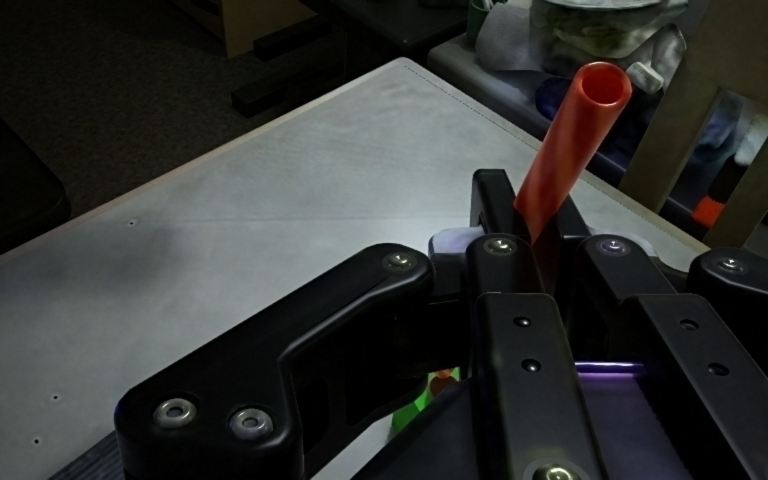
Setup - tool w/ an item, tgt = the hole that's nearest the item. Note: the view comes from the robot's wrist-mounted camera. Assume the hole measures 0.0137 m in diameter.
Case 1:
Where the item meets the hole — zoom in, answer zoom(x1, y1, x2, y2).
zoom(400, 320, 500, 420)
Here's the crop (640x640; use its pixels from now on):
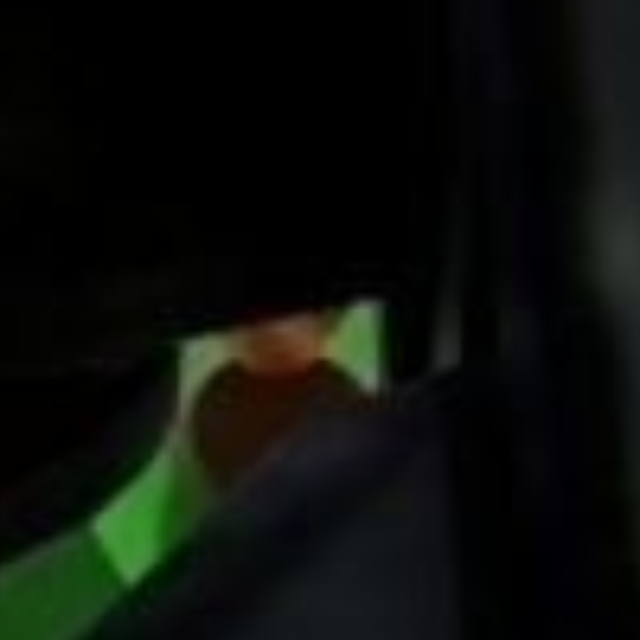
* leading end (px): x=273, y=313
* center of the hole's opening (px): x=287, y=433
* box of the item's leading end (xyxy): [212, 251, 335, 374]
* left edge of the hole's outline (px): x=192, y=406
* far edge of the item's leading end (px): x=290, y=254
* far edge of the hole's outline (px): x=308, y=351
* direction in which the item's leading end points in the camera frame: [-0.03, 0.35, 0.94]
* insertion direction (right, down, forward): [-0.07, 0.67, 0.73]
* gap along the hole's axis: 6.2 mm
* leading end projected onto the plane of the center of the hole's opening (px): x=261, y=361
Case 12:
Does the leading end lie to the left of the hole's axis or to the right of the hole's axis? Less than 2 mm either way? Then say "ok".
left
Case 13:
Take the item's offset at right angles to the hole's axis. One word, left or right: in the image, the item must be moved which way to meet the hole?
right
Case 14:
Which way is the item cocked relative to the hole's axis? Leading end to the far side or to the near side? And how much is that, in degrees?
22° to the far side
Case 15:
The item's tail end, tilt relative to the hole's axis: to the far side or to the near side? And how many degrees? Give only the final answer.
22° to the near side
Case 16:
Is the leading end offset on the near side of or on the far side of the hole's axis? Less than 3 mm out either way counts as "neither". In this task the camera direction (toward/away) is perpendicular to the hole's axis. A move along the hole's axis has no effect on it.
far side
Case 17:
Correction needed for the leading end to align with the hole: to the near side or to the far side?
near side
